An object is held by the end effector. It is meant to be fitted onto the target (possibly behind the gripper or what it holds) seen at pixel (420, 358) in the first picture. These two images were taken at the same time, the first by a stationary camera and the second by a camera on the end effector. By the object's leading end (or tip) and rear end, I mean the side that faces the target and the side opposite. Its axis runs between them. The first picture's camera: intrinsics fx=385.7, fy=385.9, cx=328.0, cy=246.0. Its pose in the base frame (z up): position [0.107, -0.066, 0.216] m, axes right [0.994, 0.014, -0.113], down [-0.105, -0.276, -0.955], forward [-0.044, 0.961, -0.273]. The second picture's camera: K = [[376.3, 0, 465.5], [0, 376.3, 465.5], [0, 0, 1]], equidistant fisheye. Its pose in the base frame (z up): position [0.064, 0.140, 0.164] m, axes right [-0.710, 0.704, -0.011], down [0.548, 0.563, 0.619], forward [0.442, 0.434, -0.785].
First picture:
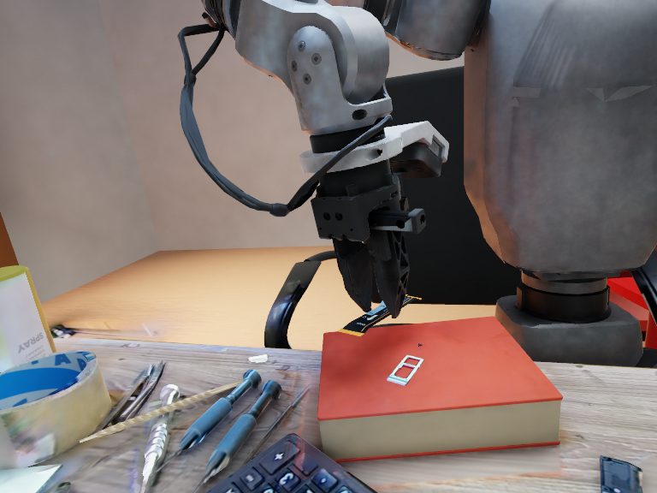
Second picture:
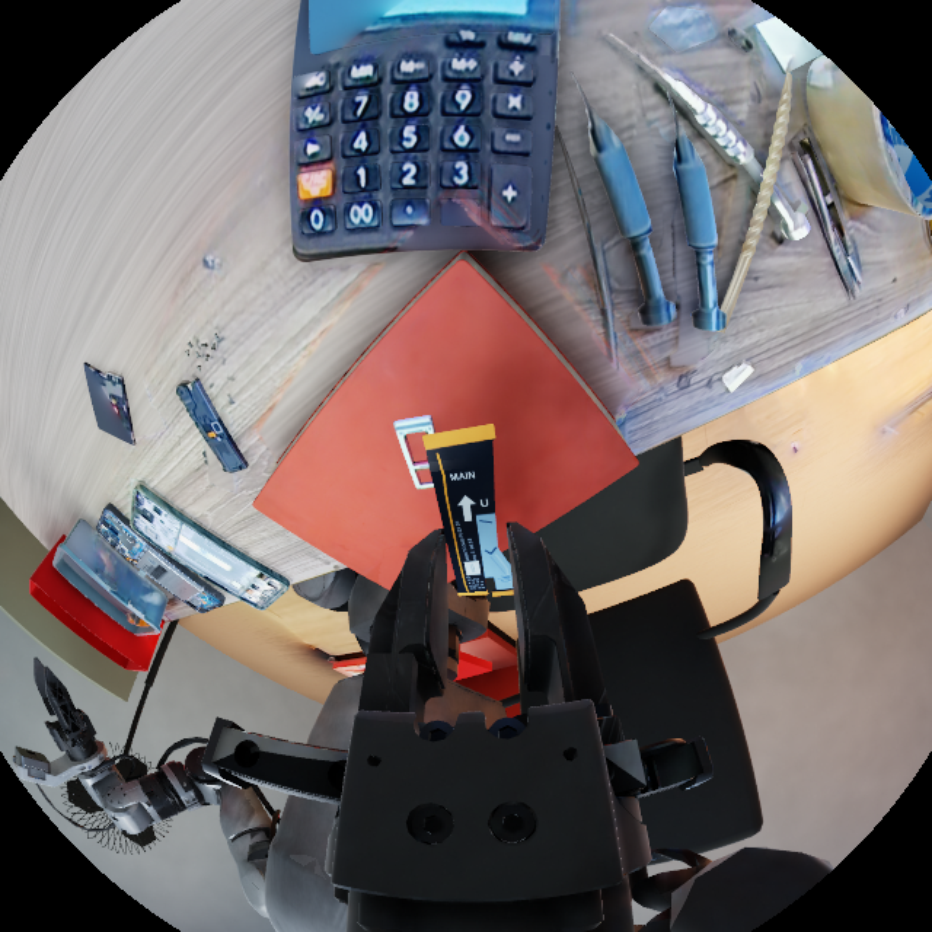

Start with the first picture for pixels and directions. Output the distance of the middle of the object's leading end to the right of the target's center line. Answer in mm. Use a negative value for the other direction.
-25.7
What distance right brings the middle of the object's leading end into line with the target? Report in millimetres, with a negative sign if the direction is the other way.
25.7
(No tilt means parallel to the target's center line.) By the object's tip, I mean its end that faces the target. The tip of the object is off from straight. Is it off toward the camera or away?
toward
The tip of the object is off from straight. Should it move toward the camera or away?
away
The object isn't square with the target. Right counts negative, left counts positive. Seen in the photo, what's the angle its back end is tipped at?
-2°
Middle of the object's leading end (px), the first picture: [384, 313]
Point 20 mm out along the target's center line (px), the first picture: [419, 335]
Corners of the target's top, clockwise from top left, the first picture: [321, 332], [494, 315], [567, 397], [316, 418]
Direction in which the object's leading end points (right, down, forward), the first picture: [0.06, 0.98, 0.20]
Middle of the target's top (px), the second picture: [426, 489]
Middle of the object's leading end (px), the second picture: [472, 536]
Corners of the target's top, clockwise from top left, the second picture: [461, 255], [644, 464], [412, 602], [249, 507]
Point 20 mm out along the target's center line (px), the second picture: [422, 522]
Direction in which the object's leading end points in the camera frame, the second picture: [0.00, -0.69, 0.73]
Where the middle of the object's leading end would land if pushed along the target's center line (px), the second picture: [472, 462]
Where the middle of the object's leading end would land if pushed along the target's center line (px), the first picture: [388, 358]
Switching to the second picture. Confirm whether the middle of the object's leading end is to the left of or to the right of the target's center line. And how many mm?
19.0 mm right
